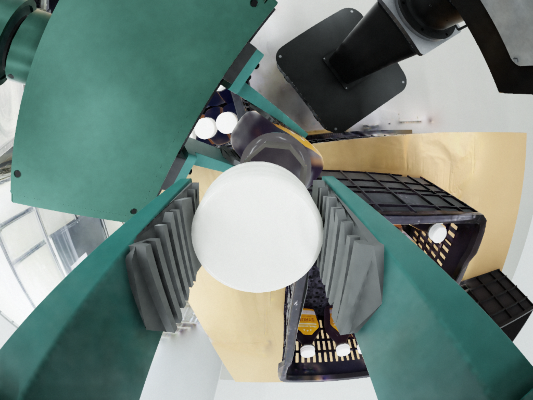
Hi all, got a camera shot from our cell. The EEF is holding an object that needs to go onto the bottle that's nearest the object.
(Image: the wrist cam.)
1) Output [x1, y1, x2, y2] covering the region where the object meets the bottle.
[160, 100, 350, 290]
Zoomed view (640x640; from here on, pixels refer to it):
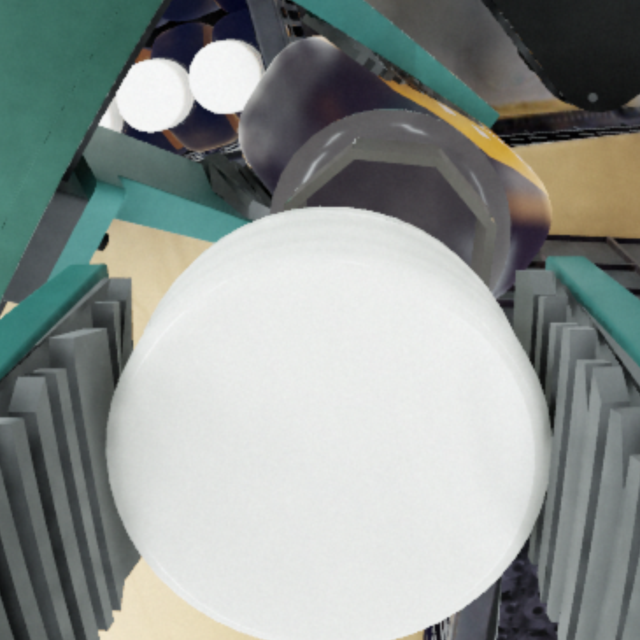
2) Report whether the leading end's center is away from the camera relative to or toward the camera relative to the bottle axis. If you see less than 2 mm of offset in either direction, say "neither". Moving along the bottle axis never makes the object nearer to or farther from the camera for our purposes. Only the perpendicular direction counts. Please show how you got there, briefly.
Leading end at (328, 389), bottle at (387, 257)
Gap along the axis ≈ 34.8 mm
Pushed straight on, it lands at (355, 290)
Its miss has a component of 38.2 px away from the camera
Scale that way ≈ 6.91 px/mm
Offset = 38.2 / 6.91 = 5.5 mm
So: Away
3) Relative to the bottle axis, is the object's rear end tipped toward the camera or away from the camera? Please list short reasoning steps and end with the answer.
Leading end at (328, 389)
10 mm back along its center line: (328, 432)
If it were straight, that would be at (316, 434)
The difference has a component of 3.8 px toward the camera
At about 10.0 px/mm, that's 3.8 / 10.0 = 0.4 mm
Its rear end leans asin(0.4 / 10) = 2° that way, so its leading end points away from the camera
So: Toward
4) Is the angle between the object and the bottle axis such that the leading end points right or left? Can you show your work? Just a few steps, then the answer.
Leading end at (328, 389)
10 mm back along its center line: (328, 432)
If it were straight, that would be at (316, 434)
The difference has a component of 11.8 px right
At about 11.31 px/mm, that's 11.8 / 11.31 = 1.0 mm
Its rear end leans asin(1.0 / 10) = 6° that way, so its leading end points left
So: Left
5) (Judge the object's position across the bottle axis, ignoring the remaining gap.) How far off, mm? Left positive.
3.4 mm
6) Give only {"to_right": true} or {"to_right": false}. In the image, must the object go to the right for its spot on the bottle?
{"to_right": true}
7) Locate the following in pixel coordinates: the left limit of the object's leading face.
(147, 355)
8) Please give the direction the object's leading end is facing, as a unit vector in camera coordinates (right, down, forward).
[-0.04, -0.32, 0.95]
